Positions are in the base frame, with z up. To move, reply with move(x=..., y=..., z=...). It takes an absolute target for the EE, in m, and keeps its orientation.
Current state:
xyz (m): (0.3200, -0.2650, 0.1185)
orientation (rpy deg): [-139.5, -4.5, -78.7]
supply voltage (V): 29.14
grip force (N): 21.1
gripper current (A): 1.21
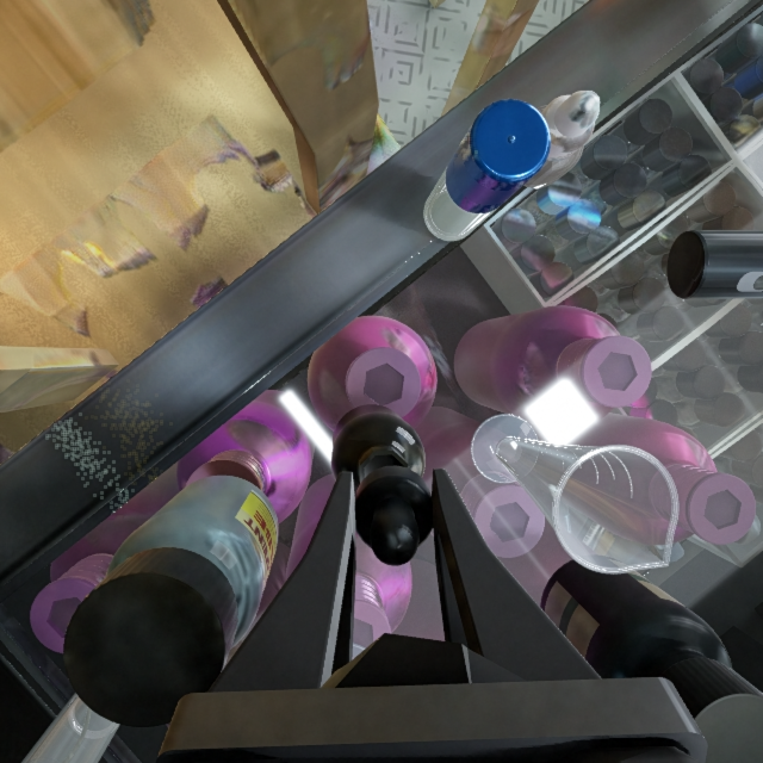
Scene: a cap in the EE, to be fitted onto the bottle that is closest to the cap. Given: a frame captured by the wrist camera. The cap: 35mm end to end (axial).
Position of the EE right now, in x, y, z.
(0.3200, -0.2650, 0.1185)
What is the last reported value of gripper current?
1.21 A
